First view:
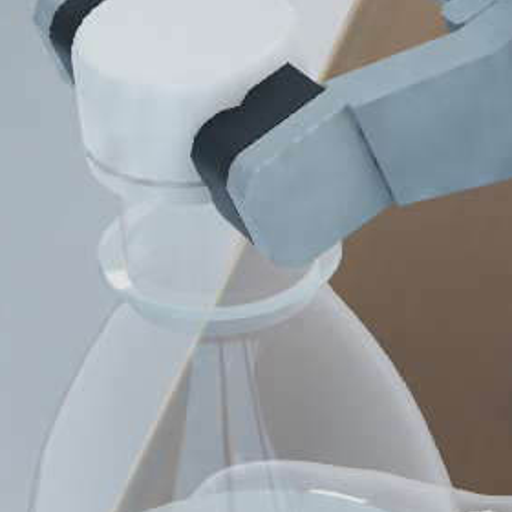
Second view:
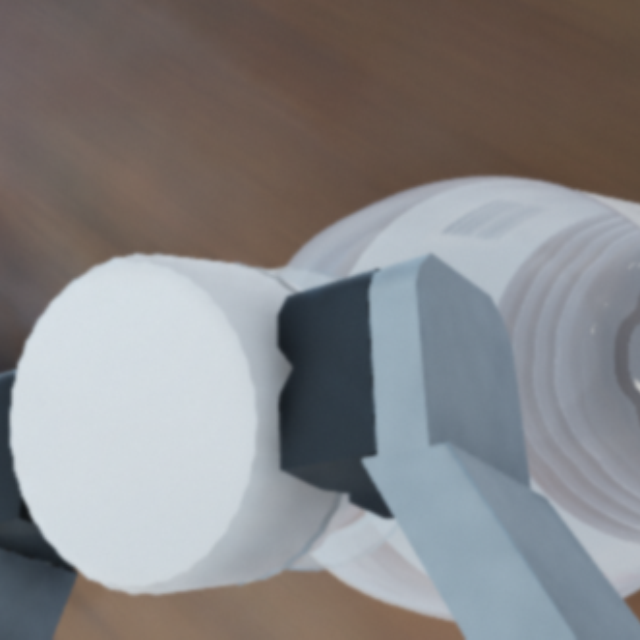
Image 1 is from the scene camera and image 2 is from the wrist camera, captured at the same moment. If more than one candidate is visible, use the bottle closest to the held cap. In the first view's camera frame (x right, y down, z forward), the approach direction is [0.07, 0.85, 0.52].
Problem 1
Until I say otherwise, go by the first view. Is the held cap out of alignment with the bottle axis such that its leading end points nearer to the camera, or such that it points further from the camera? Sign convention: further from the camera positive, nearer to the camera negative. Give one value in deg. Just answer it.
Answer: 1

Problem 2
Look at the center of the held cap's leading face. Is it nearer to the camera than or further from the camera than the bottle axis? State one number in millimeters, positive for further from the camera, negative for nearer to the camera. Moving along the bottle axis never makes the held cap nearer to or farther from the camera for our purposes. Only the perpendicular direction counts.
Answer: 2

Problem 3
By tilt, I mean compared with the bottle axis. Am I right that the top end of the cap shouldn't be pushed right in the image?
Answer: No

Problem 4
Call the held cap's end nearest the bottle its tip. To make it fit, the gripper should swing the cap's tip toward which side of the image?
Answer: Left
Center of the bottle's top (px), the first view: (219, 242)
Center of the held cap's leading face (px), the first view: (201, 143)
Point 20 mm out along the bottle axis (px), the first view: (208, 114)
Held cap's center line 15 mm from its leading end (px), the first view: (187, 47)
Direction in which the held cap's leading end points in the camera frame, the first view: [0.12, 0.84, 0.53]
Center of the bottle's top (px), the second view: (287, 415)
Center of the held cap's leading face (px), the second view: (233, 418)
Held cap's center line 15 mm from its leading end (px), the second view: (144, 418)
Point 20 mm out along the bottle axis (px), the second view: (182, 427)
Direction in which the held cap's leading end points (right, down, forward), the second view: [0.61, 0.20, 0.77]
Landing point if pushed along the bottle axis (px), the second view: (305, 410)
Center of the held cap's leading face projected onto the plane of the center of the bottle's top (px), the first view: (209, 234)
